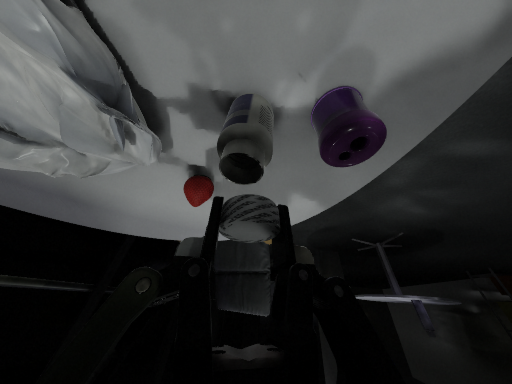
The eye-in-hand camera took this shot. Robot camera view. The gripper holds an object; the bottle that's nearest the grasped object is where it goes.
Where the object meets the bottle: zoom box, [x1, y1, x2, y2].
[170, 120, 300, 250]
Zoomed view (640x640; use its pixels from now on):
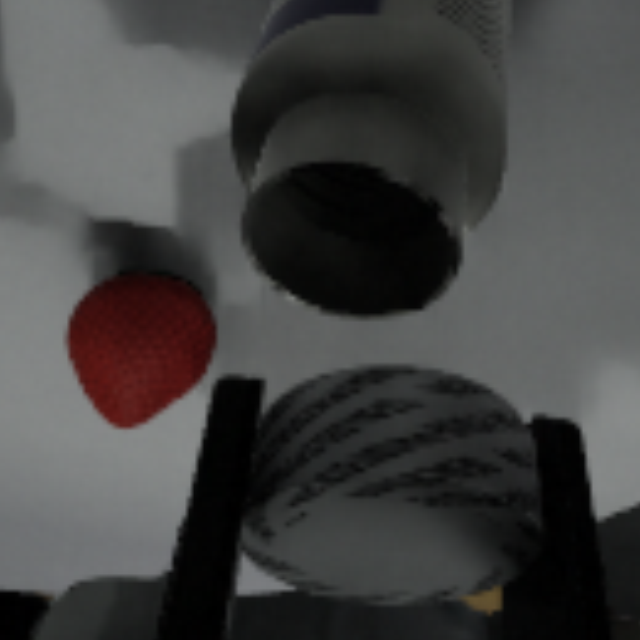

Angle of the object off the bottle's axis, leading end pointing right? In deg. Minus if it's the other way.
-4

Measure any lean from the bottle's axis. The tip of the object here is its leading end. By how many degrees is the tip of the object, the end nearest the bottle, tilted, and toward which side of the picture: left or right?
4° to the left

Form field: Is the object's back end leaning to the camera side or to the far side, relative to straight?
The back end leans 3° to the camera side.

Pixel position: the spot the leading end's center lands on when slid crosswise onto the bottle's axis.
(323, 393)

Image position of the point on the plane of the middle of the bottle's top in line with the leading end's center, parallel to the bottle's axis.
(410, 306)

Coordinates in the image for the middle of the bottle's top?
(351, 250)

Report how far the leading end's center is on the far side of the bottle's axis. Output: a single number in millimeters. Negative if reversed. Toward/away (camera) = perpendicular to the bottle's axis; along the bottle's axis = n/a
+10.9

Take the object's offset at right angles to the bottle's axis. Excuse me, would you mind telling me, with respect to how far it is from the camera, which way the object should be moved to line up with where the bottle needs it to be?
Nearer the camera

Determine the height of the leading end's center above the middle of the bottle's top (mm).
26.1 mm

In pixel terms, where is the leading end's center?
(394, 445)

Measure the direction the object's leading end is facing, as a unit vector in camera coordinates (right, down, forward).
[0.01, -0.78, 0.62]

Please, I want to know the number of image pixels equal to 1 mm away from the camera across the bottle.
4.6
